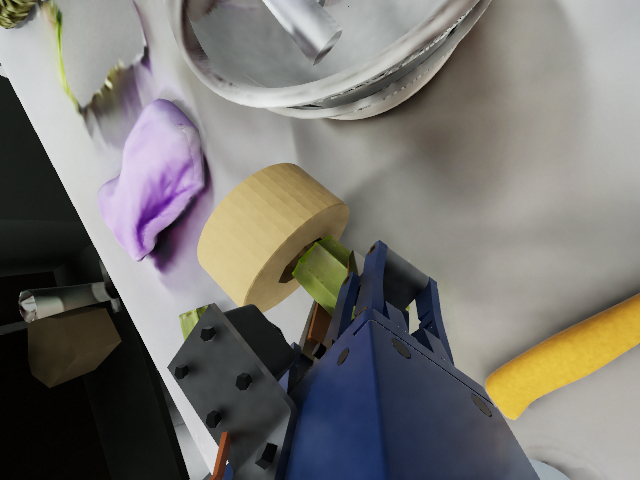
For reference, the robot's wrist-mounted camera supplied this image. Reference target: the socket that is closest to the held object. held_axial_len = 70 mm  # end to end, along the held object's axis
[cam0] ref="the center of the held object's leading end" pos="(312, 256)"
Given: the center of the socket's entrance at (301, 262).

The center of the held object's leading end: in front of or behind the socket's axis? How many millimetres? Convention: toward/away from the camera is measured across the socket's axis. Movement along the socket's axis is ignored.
Can't tell exactly from this view: probably between 0.0 mm and 11.0 mm behind. I'd look again from closer, or from another side.

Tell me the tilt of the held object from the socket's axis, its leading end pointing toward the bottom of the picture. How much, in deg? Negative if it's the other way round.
-1

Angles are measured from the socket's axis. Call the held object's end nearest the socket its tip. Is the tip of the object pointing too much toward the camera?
No

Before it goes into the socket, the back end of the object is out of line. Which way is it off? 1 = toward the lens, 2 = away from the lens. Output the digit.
1
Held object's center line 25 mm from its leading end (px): (337, 280)
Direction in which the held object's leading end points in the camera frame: [-0.70, -0.64, 0.32]
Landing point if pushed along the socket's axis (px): (310, 254)
